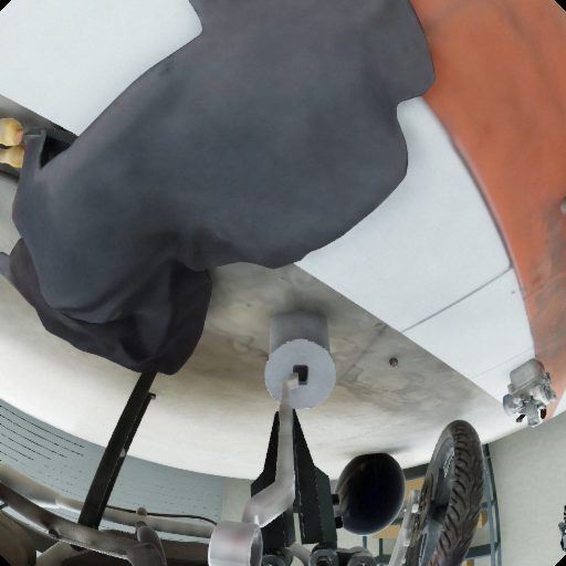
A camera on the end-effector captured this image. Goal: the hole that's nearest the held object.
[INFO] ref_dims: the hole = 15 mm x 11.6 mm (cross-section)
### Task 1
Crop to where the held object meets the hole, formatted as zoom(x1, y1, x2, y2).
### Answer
zoom(250, 330, 370, 450)
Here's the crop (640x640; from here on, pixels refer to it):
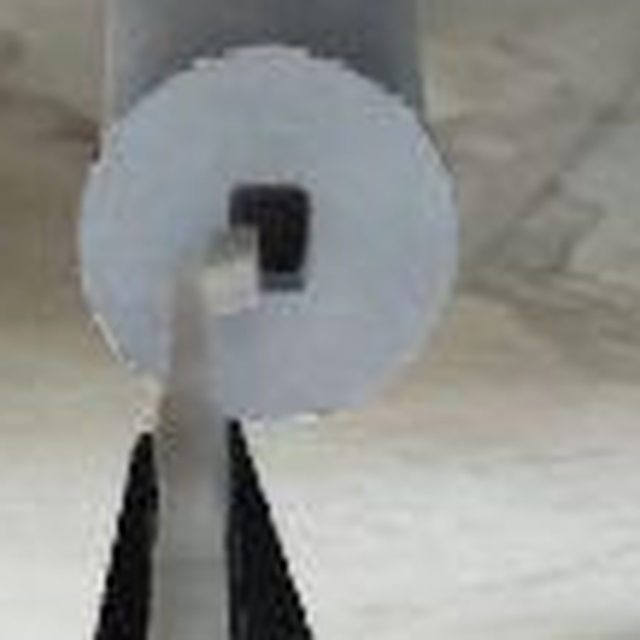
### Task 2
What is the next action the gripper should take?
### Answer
Tilt the held object's back end 3 degrees toward the top of the picture, pivoting on its leading end. Twist it 4 degrees clockwise, as seen from its back end. Move the held object 4.7 mm to the right and 2.5 mm toward the top of the picture. Then guide it straight in.
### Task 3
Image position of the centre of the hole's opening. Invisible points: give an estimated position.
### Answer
(268, 239)
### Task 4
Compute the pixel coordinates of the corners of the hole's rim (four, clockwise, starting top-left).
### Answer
(227, 185), (311, 186), (309, 292), (225, 292)
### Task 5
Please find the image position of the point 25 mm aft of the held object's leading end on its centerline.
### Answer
(237, 302)
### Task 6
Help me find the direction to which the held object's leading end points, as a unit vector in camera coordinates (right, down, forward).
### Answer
[0.02, 0.14, 0.99]
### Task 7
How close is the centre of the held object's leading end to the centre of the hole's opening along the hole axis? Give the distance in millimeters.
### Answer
Unclear from nearly end-on: about 0 to 19 mm. A look from the side would settle it.
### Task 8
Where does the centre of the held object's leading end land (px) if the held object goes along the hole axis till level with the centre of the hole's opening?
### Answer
(234, 257)
